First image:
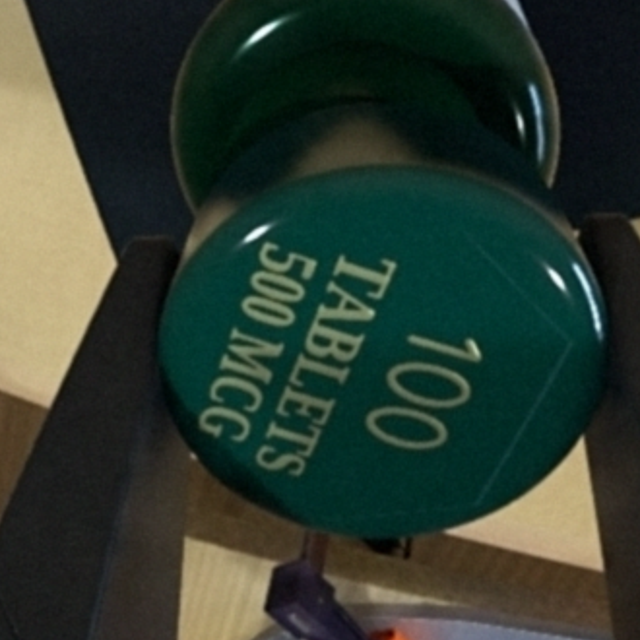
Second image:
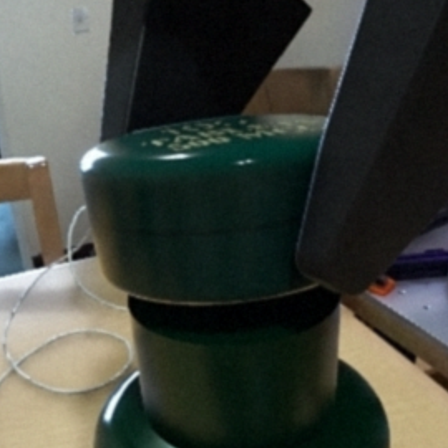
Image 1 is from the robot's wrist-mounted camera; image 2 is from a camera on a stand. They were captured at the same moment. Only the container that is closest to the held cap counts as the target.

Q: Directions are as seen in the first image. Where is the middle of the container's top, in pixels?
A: (347, 235)

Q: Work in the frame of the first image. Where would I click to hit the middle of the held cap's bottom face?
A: (380, 283)

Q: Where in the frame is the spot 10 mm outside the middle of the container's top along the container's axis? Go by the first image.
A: (339, 284)

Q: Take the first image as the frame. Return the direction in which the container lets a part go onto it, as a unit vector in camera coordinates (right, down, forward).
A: [0.09, -0.41, 0.91]

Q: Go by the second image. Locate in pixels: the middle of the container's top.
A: (233, 288)

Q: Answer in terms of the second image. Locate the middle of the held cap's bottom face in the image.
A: (232, 249)

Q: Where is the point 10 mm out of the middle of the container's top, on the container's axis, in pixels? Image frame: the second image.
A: (230, 223)

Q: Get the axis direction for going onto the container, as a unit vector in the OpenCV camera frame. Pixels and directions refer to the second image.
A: [0.07, 0.87, 0.48]

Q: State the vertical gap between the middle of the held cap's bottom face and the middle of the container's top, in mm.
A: 4.2

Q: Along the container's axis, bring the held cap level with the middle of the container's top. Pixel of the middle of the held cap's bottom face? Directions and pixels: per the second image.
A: (233, 274)

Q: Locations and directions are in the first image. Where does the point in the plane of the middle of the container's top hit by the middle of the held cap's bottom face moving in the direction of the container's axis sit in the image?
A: (382, 263)

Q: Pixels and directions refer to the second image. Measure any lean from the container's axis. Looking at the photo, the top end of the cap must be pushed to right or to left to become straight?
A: right

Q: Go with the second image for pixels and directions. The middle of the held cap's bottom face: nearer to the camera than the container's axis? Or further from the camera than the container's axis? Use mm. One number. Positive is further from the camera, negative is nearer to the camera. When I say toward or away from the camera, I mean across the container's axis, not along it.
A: 4.8

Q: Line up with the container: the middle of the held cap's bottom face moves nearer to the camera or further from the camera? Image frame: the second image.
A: nearer

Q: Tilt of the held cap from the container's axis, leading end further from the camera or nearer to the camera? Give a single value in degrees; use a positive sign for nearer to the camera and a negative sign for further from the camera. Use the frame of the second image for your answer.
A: 3.0

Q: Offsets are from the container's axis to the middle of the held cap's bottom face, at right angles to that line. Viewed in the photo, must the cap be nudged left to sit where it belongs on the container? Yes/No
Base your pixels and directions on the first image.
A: Yes
